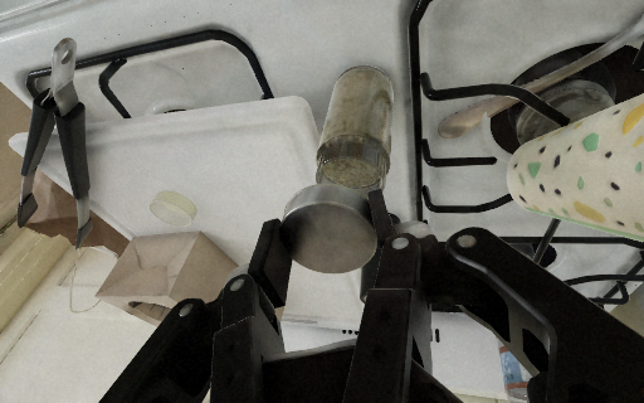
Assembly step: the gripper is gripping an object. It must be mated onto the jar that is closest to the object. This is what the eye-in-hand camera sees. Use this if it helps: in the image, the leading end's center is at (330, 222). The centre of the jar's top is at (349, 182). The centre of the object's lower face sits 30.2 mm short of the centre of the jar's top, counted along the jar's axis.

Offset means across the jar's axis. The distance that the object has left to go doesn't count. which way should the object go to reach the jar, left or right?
right
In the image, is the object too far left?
Yes
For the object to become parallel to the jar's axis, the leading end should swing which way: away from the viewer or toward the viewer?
toward
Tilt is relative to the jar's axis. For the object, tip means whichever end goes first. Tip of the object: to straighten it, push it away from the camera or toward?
Toward
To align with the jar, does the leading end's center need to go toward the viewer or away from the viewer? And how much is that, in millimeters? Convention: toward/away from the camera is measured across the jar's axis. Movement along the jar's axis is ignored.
away, 3.1 mm
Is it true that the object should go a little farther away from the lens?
Yes
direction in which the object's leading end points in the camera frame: [0.14, -0.60, 0.79]
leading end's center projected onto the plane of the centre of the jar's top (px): (338, 176)
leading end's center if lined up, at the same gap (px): (343, 227)
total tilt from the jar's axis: 14°
